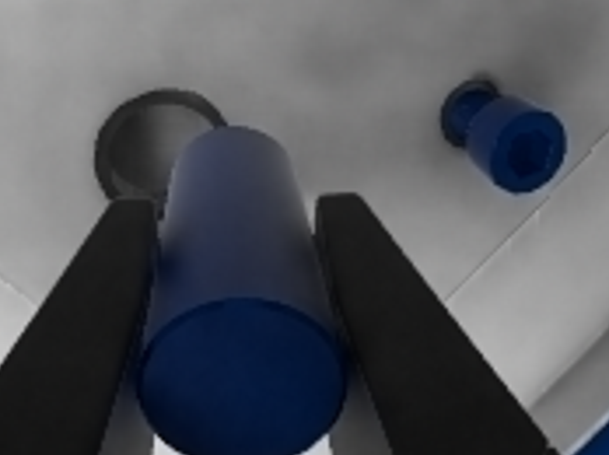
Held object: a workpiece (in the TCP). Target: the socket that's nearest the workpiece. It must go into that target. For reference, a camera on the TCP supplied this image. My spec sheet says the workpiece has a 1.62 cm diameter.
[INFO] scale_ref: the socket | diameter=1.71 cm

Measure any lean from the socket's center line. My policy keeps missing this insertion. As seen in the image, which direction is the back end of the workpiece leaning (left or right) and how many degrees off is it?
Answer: Left, 8 degrees
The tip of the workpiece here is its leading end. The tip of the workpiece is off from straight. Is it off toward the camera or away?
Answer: away
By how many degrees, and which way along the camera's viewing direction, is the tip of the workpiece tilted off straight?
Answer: 7° away from the camera
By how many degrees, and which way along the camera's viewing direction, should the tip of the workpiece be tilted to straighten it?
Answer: 7° toward the camera
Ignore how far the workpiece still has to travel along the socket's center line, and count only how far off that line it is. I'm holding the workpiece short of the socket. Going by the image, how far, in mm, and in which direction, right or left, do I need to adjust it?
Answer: 7 mm, left
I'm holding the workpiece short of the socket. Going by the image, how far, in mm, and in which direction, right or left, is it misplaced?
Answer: 7 mm, right
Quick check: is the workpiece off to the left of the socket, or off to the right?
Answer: It's off to the right.
